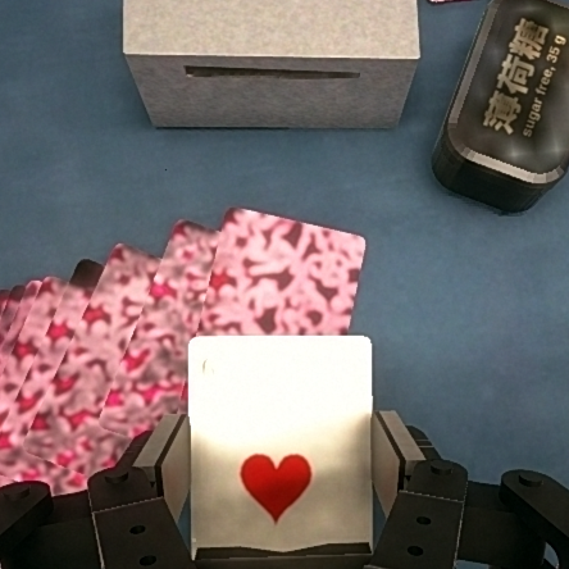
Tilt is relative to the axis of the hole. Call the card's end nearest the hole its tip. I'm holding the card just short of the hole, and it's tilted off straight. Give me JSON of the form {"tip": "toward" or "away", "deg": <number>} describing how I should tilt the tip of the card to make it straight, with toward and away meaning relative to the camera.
{"tip": "away", "deg": 8}
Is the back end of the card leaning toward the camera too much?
No
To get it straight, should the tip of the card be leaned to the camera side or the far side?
Lean it 8° to the far side.
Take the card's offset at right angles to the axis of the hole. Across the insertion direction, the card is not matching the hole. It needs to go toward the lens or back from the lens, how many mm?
Back from the lens, 10.3 mm.
